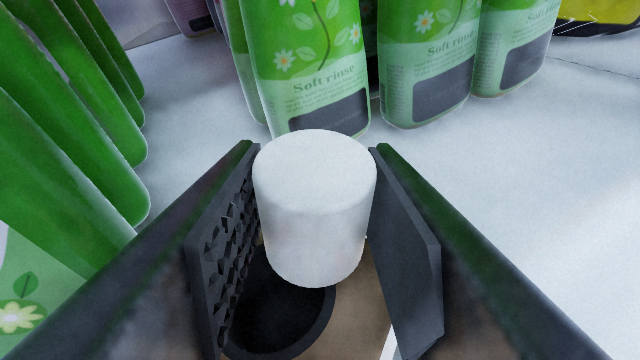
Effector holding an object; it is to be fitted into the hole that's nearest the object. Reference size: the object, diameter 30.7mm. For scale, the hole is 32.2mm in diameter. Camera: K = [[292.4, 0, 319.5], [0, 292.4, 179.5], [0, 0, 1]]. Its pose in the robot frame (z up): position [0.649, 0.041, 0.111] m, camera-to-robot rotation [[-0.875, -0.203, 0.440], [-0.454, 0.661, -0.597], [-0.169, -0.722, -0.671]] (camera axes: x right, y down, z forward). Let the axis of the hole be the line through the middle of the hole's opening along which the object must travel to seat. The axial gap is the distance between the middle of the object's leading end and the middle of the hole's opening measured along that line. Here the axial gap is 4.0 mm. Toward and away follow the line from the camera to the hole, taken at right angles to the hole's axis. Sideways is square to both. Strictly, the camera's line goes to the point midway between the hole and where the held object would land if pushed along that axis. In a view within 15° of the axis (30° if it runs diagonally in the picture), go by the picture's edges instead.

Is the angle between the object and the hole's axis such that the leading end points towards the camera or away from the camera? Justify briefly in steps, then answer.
Leading end at (314,243)
30 mm back along its center line: (314,174)
If it were straight, that would be at (292,174)
The difference has a component of 7.9 px towards the camera
At about 2.67 px/mm, that's 7.9 / 2.67 = 3.0 mm
Its upper end leans asin(3.0 / 30) = 6° that way, so its leading end points away from the camera
Answer: Away
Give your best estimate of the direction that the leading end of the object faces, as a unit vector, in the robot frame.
[0.17, 0.06, -0.98]
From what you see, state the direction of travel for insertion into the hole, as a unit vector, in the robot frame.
[0.00, 0.00, -1.00]
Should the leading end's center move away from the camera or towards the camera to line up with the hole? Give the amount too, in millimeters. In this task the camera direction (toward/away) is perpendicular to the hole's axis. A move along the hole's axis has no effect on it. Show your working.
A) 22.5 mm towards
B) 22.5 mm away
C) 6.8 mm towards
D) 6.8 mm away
Leading end at (314,243), hole at (271,293)
Gap along the axis ≈ 4.0 mm
Pushed straight in, it lands at (316,250)
Its miss has a component of 18.6 px away from the camera
Scale that way ≈ 2.75 px/mm
Offset = 18.6 / 2.75 = 6.8 mm
Answer: C
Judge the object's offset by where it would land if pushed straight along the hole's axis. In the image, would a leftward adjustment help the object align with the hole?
Yes
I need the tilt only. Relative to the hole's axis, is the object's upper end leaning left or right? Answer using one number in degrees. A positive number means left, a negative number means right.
-9
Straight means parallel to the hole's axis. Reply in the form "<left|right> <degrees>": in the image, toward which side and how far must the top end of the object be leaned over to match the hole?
left 9
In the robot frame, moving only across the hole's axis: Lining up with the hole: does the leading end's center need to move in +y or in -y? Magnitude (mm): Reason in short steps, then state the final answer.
Move right ≈ -17.9 mm, along [-0.62, -0.79, 0.00]
Move away from the camera ≈ -6.8 mm, along [0.79, -0.62, 0.00]
y: -17.9 × -0.79 + -6.8 × -0.62 = 18.4 mm
Answer: +y, 18.4 mm
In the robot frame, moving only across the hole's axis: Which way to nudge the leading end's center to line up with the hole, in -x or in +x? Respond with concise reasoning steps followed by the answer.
Move right ≈ -17.9 mm, along [-0.62, -0.79, 0.00]
Move away from the camera ≈ -6.8 mm, along [0.79, -0.62, 0.00]
x: -17.9 × -0.62 + -6.8 × 0.79 = 5.7 mm
Answer: +x
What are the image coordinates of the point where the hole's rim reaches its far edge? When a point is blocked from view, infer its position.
(258,253)
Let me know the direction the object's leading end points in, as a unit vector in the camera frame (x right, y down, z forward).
[-0.01, 0.72, 0.70]
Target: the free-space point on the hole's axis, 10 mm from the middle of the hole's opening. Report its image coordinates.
(261,276)
